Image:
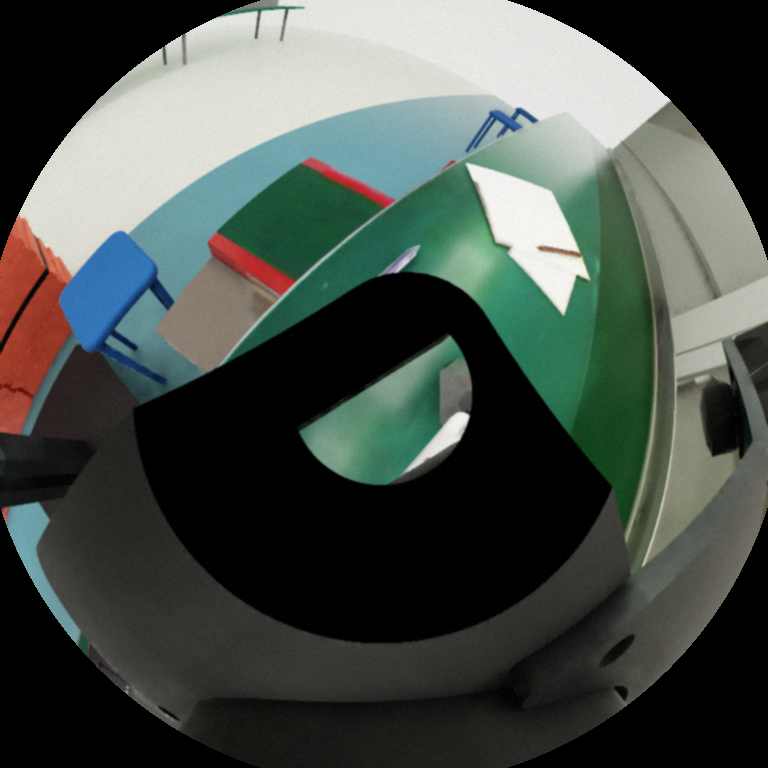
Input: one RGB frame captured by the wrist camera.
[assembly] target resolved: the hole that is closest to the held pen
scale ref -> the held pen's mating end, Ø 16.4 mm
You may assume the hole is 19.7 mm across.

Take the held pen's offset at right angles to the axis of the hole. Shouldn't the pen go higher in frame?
Yes
